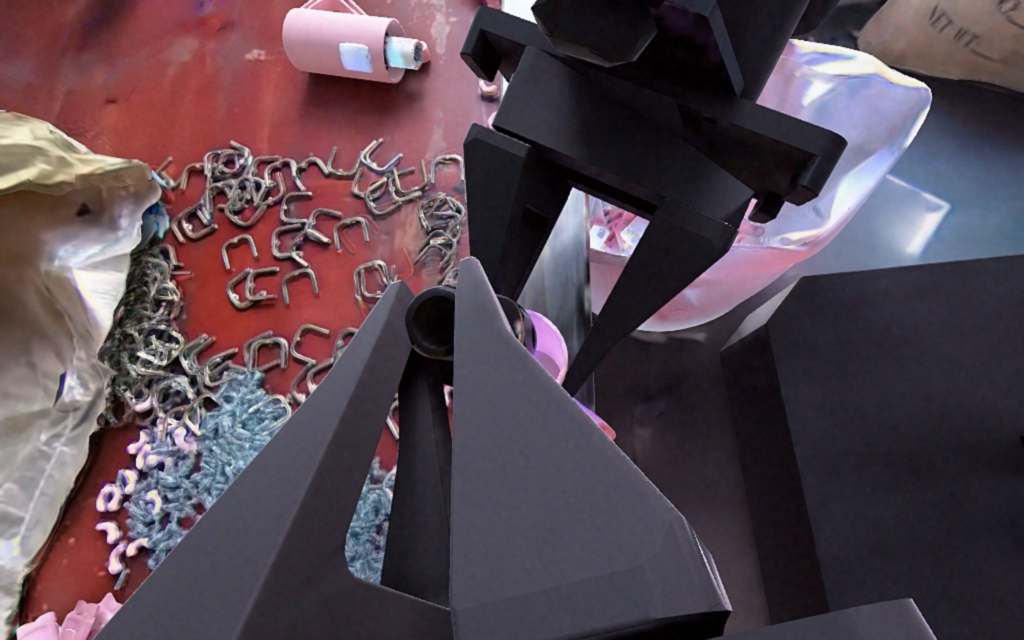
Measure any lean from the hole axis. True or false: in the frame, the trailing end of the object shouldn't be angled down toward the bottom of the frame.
True
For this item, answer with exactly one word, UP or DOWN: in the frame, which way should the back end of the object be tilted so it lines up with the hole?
UP
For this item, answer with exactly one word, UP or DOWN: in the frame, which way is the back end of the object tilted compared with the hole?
DOWN
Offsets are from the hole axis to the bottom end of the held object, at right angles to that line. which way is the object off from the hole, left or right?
left
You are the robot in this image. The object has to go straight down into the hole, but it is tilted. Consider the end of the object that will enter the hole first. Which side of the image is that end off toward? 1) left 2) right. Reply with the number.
2
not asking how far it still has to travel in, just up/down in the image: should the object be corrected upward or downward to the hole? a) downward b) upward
a
